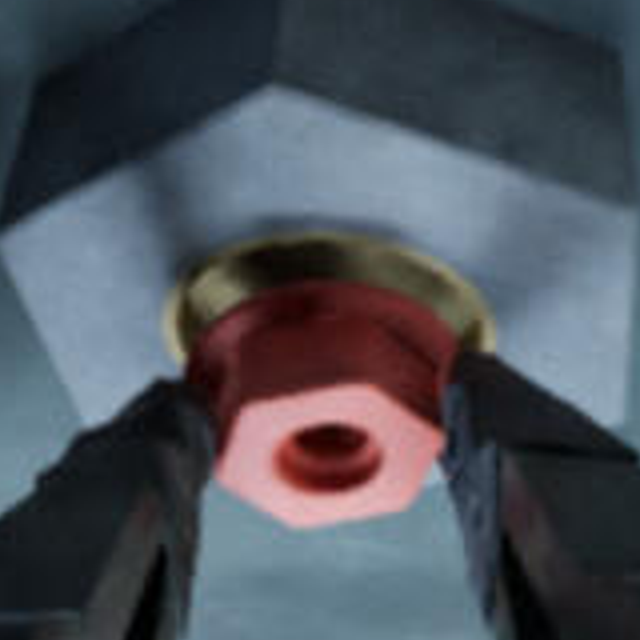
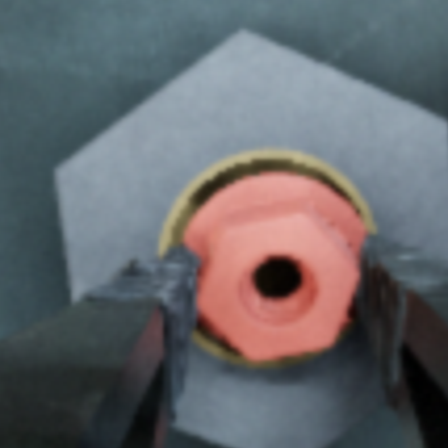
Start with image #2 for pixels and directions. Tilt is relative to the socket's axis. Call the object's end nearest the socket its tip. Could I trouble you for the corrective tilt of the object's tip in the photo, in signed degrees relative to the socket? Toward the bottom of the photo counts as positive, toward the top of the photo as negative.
+9°
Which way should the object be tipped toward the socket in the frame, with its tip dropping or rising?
dropping
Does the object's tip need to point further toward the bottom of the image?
Yes
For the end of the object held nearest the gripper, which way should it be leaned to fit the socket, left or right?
right
